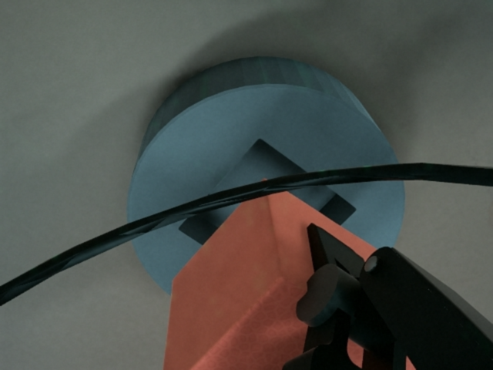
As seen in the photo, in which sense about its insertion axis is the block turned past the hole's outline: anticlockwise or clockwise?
anticlockwise
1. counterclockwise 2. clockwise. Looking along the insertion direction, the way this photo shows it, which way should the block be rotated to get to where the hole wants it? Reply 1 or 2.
2
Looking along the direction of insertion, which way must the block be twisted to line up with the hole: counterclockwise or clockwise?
clockwise
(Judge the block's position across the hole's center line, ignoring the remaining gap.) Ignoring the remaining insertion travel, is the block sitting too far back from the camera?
No.
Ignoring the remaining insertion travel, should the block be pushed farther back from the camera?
Yes.
